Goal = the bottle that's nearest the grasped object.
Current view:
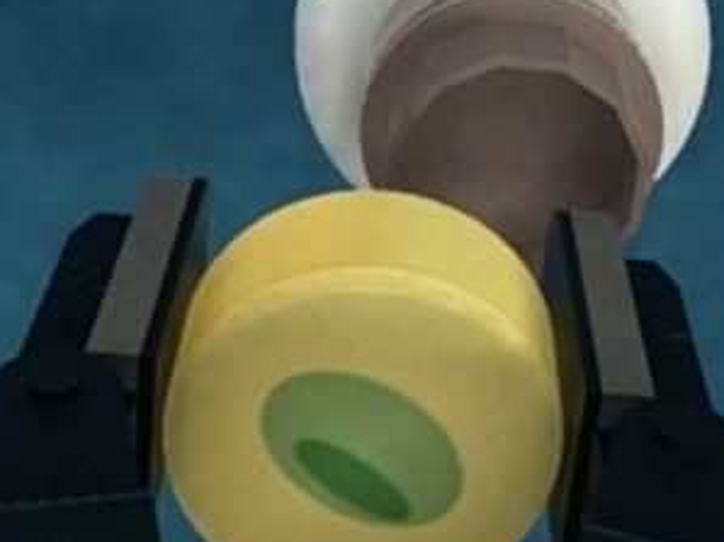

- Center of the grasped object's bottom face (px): (369,346)
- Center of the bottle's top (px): (516,180)
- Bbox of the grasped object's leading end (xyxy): [185, 185, 551, 496]
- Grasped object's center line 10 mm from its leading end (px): (366,402)
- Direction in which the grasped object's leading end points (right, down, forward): [-0.03, -0.36, 0.93]
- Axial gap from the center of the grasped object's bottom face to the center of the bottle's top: 34.5 mm
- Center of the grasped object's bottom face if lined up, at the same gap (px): (530,311)
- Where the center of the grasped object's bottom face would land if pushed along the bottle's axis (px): (380,210)

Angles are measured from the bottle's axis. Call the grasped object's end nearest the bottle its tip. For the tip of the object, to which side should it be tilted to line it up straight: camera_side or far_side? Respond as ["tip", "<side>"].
["tip", "far_side"]

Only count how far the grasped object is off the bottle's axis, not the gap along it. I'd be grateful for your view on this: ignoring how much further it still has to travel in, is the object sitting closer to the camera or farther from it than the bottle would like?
farther

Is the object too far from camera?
Yes
